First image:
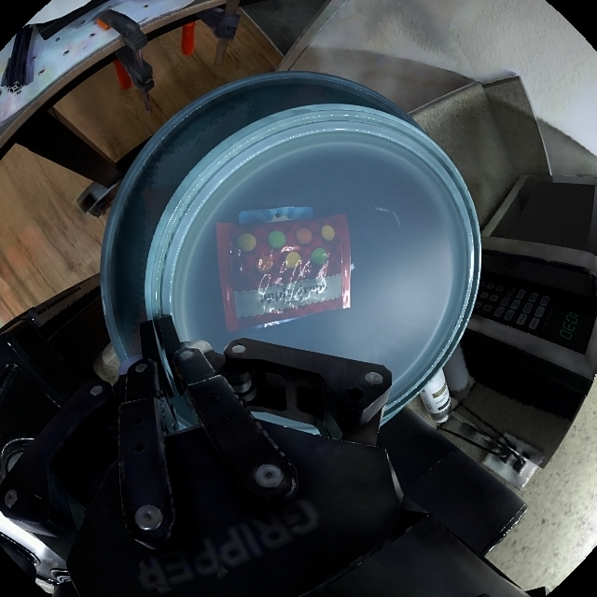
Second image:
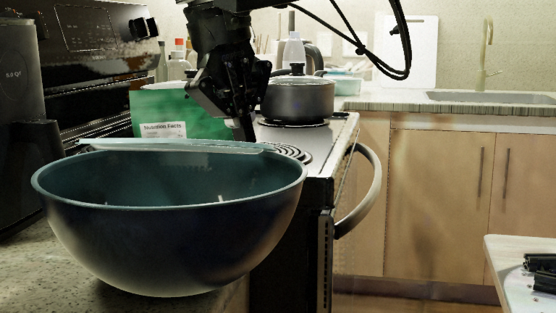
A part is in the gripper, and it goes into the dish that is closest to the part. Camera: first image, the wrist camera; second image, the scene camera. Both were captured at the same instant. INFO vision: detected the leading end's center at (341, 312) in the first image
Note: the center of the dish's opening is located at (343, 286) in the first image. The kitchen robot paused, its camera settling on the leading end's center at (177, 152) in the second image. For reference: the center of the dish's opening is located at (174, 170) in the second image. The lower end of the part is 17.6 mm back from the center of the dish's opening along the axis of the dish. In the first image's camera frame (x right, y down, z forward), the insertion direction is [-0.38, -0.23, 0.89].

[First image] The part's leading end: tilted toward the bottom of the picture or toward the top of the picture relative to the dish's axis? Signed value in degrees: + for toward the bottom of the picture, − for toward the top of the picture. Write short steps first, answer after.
Leading end at (341, 312)
10 mm back along its center line: (348, 319)
If it were straight, that would be at (350, 317)
The difference has a component of 3.2 px toward the bottom of the picture
At about 1.76 px/mm, that's 3.2 / 1.76 = 1.8 mm
Its tail end leans asin(1.8 / 10) = 10° that way, so its leading end points toward the top of the picture
=> -10
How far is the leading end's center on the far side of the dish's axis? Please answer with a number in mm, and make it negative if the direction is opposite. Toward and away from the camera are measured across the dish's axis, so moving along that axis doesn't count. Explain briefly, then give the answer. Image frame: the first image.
The first image: leading end at (341, 312), dish at (343, 286)
The second image: leading end at (177, 152), dish at (174, 170)
Let g be the gap along the axis, d the offset away from the first image's camera, and s the offset downward in the first image
s ≈ 15.6 mm
In the first image it looks 4.0 mm out along the axis: 0.56 g + 0.82 d - 0.06 s = 4.0
In the second image it looks 20.9 mm out along the axis: 0.97 g - 0.03 d + 0.23 s = 20.9
Solving: g = 17.7 mm, d = -6.0 mm
=> -6.0
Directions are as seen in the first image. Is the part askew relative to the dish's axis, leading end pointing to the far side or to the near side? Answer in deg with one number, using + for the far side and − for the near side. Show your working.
Leading end at (341, 312)
10 mm back along its center line: (348, 319)
If it were straight, that would be at (350, 317)
The difference has a component of 1.2 px to the near side
At about 1.38 px/mm, that's 1.2 / 1.38 = 0.9 mm
Its tail end leans asin(0.9 / 10) = 5° that way, so its leading end points to the far side
=> 5
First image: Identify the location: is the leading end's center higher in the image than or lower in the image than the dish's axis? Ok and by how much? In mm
15.6 mm lower
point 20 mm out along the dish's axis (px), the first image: (361, 292)
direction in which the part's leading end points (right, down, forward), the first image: [-0.23, -0.37, 0.90]
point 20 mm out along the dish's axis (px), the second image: (174, 153)
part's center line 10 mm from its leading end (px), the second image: (177, 143)
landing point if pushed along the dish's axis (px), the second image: (178, 167)
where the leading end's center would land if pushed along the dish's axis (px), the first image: (327, 304)
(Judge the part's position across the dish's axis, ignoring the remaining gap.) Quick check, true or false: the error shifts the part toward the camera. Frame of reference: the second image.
False
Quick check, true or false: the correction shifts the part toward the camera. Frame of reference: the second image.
True
